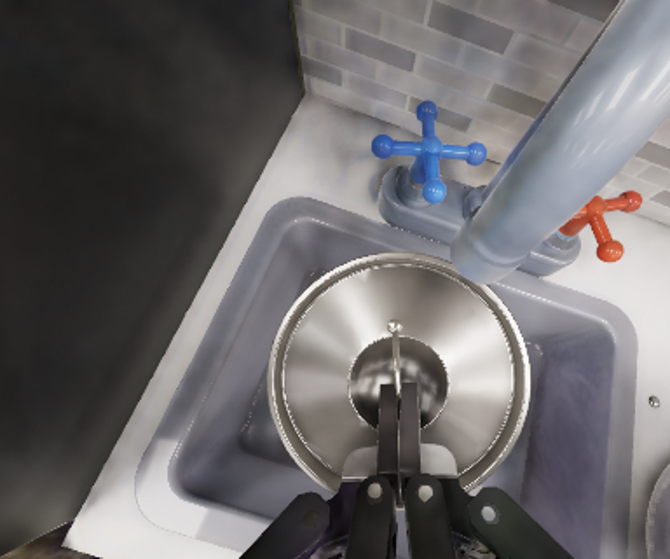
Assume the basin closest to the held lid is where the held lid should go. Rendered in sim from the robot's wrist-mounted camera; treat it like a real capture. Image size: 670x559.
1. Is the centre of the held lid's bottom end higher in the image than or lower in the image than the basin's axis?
higher

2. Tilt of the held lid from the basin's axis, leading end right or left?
right

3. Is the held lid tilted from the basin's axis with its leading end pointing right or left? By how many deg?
8 degrees right

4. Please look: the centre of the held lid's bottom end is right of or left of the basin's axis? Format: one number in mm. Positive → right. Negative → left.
-21.3

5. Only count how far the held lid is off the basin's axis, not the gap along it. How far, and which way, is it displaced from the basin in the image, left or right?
21.3 mm left

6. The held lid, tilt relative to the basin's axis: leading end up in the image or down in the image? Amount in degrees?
20 degrees up

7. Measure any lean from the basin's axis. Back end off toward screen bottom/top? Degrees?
Toward screen bottom, 20°

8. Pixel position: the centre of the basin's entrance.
(427, 393)

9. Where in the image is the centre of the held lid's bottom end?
(398, 377)

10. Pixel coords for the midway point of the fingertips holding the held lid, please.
(399, 398)

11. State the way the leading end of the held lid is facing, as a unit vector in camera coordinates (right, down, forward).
[0.01, -0.05, 1.00]

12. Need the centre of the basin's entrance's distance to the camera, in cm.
19.7 cm

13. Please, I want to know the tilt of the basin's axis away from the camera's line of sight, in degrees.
14

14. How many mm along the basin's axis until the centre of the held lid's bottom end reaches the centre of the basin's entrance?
Hard to tell from nearly end-on: probably 13 to 34 mm. A look from the side would settle it.

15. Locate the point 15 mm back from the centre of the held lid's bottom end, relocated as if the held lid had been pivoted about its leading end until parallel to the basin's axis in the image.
(403, 377)
